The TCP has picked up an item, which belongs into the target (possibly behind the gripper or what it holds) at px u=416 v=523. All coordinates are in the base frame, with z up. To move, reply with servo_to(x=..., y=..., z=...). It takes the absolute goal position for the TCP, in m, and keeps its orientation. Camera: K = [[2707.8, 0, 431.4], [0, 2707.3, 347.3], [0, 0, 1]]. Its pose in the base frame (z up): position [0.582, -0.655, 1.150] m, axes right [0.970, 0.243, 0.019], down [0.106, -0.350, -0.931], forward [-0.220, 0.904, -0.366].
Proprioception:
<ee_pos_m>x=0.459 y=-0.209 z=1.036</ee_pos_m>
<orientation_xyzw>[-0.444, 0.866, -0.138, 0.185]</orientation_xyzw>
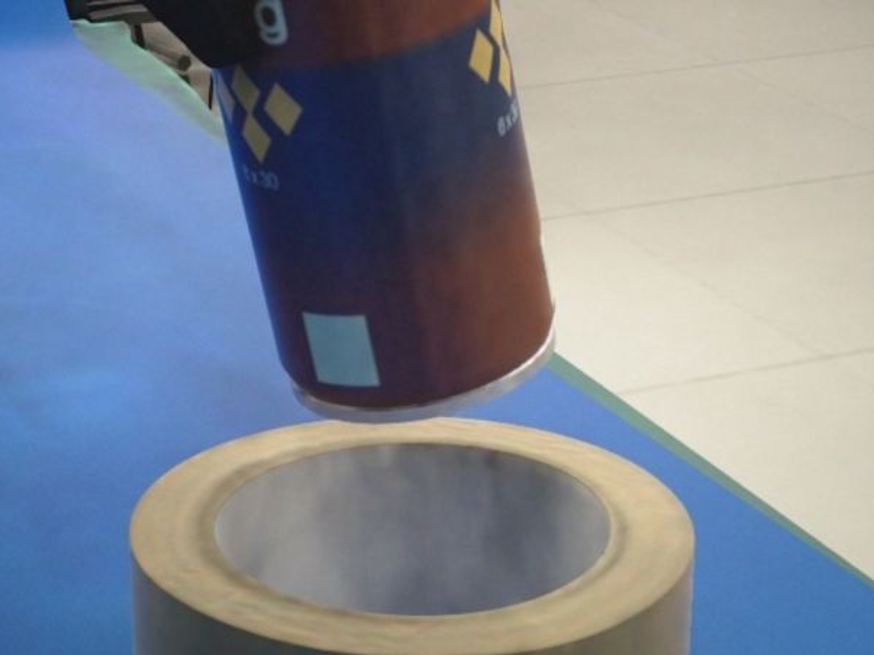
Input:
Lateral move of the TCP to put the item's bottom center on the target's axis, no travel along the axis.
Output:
servo_to(x=0.458, y=-0.209, z=1.036)

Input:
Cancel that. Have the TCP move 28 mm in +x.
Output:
servo_to(x=0.487, y=-0.209, z=1.036)

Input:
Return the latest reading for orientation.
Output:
[-0.444, 0.866, -0.138, 0.185]
